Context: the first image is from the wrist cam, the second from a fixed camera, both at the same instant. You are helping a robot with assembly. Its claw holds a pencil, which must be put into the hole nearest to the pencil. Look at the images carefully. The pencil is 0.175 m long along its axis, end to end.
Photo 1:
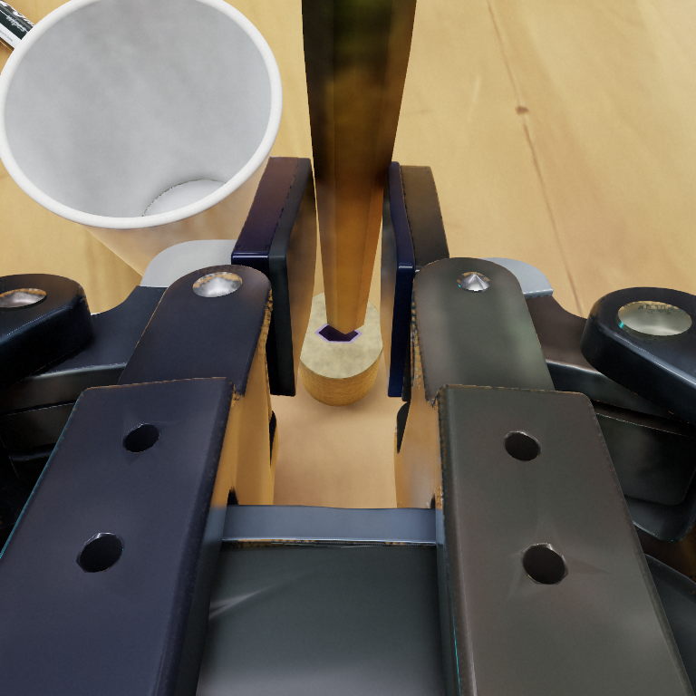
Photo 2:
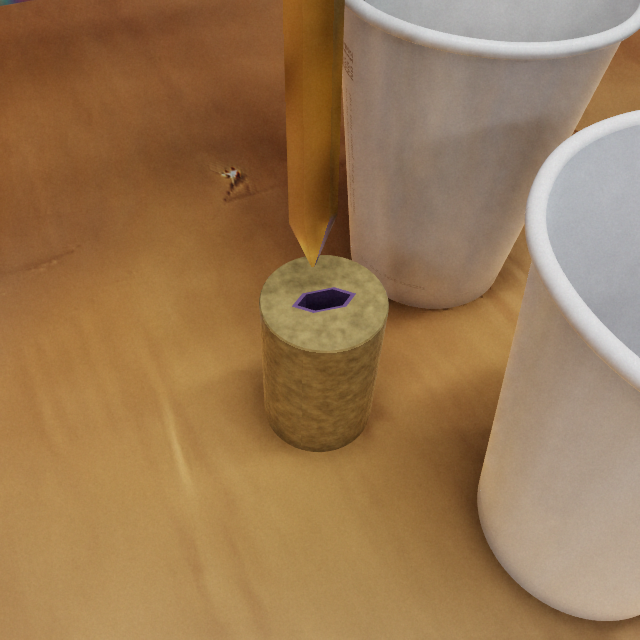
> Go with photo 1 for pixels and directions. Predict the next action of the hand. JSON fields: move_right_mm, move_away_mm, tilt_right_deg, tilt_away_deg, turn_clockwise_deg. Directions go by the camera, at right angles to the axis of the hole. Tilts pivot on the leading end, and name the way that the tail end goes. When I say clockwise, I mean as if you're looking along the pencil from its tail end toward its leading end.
{"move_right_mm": -2.5, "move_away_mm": 3.2, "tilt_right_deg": 0, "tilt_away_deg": 6, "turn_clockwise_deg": 0}
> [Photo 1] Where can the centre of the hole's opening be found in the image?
(338, 333)
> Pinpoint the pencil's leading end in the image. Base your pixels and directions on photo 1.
(345, 333)
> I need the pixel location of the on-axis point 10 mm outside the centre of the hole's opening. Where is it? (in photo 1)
(338, 325)
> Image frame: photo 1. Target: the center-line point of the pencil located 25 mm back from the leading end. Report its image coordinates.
(345, 318)
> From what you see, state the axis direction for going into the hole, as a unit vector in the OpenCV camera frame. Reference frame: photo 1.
[-0.02, 0.28, 0.96]
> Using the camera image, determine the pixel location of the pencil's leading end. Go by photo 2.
(313, 266)
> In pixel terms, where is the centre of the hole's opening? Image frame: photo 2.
(324, 299)
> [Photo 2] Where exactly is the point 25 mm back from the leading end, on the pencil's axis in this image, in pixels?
(313, 184)
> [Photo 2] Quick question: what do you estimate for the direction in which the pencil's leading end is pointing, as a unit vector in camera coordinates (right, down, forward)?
[-0.01, 0.71, 0.71]
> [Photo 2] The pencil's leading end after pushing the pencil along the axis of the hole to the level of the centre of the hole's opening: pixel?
(312, 292)
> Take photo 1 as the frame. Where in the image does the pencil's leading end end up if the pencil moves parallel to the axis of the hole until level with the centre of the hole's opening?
(344, 341)
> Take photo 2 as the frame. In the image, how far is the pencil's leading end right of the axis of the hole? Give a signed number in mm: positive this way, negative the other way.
-3.4
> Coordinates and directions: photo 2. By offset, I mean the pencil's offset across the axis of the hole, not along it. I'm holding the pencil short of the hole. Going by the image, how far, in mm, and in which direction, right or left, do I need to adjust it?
3.4 mm, right
